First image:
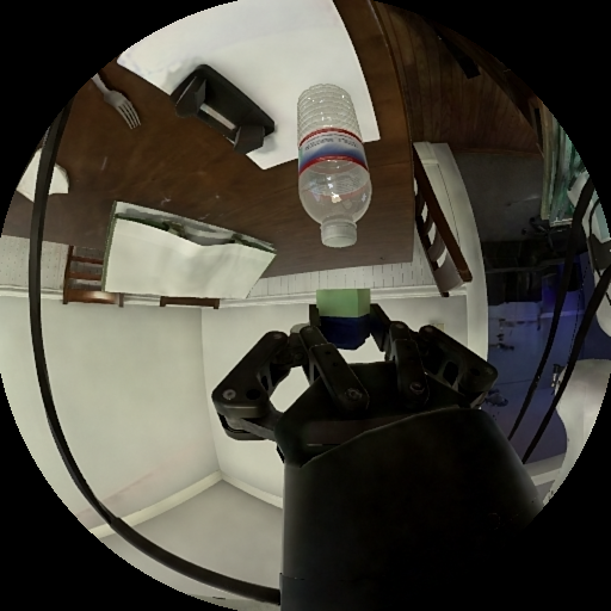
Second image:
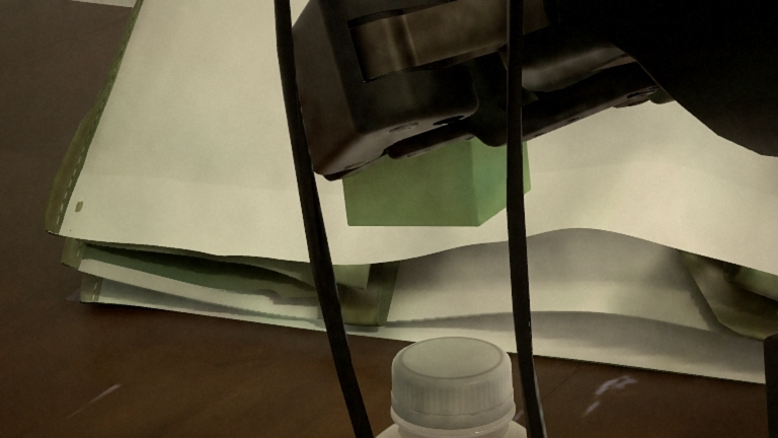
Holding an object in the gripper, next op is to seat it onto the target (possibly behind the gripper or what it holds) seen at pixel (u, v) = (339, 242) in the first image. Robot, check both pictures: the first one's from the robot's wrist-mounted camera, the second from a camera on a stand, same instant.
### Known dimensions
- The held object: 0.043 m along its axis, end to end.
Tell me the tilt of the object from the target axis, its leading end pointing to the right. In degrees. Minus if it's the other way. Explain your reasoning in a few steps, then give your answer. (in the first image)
Leading end at [344, 288]
30 mm back along its center line: [345, 328]
If it were straight, that would be at [345, 328]
The difference has a component of 0.6 px to the left
At about 1.31 px/mm, that's 0.6 / 1.31 = 0.5 mm
Its rear end leans asin(0.5 / 30) = 1° that way, so its leading end points to the right
Final answer: +1
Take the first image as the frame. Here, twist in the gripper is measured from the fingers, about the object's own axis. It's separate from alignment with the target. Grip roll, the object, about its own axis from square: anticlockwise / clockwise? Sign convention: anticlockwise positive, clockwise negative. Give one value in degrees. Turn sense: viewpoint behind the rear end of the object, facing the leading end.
+33
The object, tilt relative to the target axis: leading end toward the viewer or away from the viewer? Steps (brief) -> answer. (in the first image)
If it were straight, the object would be seen about 83° from end-on
It's seen about 90° from end-on
Its rear end leans 90 - 83 = 7° away from the viewer, so its leading end points toward the viewer
Final answer: toward
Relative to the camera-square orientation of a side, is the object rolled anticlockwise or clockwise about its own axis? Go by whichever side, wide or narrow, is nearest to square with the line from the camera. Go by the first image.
anticlockwise
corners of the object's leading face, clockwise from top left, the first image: [315, 289], [357, 288], [370, 288], [334, 289]
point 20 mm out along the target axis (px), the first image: [340, 266]
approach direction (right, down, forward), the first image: [-0.02, -1.00, 0.06]
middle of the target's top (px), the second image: [451, 357]
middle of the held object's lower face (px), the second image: [440, 208]
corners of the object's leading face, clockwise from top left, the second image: [347, 226], [405, 190], [532, 189], [479, 227]
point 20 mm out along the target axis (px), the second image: [448, 277]
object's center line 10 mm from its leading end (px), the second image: [436, 164]
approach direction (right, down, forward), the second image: [0.04, 0.94, 0.34]
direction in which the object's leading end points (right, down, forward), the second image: [0.11, 0.96, 0.24]
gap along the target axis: 37.4 mm
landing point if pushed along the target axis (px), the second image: [445, 360]
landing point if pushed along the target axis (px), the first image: [342, 242]
